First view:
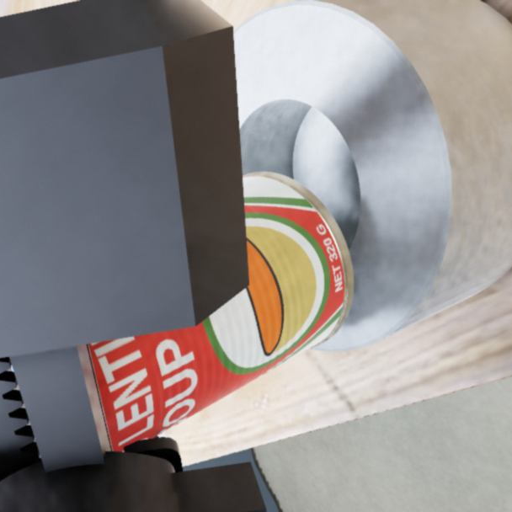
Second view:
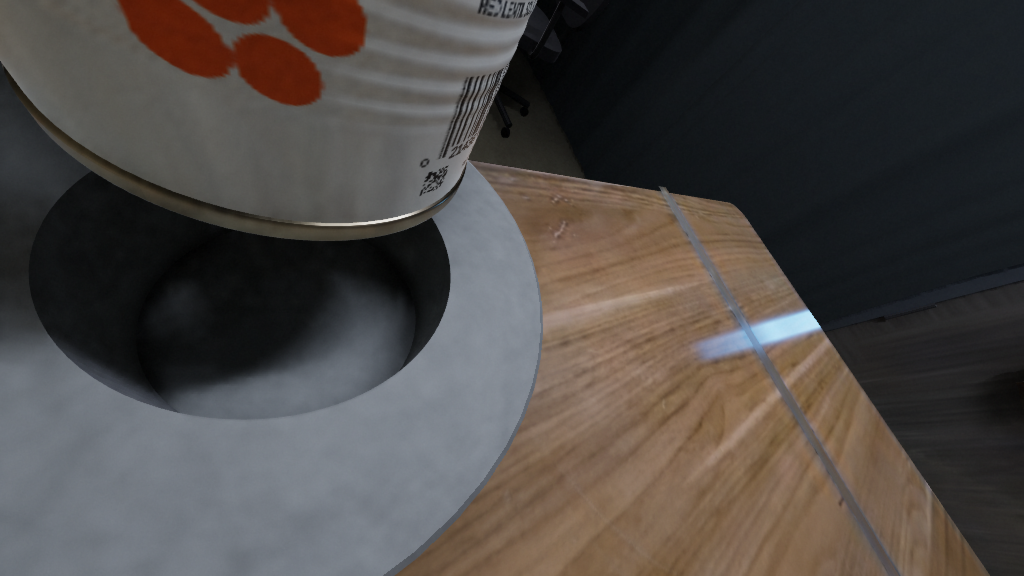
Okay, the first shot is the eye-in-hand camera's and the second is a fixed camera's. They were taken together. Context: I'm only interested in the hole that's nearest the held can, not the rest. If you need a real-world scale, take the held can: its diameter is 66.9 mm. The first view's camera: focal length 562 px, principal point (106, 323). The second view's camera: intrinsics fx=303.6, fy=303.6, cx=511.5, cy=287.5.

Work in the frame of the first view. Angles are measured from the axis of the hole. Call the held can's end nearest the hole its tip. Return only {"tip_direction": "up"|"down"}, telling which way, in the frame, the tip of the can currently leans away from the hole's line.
{"tip_direction": "up"}
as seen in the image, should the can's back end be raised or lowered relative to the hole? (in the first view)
it should be raised.
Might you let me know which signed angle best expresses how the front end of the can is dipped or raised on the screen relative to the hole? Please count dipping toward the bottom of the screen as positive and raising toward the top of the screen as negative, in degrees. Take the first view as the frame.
-3.8°
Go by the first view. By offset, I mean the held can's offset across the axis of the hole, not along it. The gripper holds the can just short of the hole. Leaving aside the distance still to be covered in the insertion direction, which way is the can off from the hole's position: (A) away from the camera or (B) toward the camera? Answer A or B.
B
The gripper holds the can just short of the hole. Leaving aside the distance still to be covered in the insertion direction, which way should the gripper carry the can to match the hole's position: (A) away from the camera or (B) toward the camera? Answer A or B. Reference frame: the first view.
A
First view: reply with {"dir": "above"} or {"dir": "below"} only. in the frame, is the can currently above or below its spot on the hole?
{"dir": "below"}
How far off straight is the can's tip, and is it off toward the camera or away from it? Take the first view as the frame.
1.9°, away from the camera
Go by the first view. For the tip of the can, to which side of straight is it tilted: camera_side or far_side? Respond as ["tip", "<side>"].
["tip", "far_side"]
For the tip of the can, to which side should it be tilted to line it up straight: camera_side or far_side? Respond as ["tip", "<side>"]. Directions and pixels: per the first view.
["tip", "camera_side"]
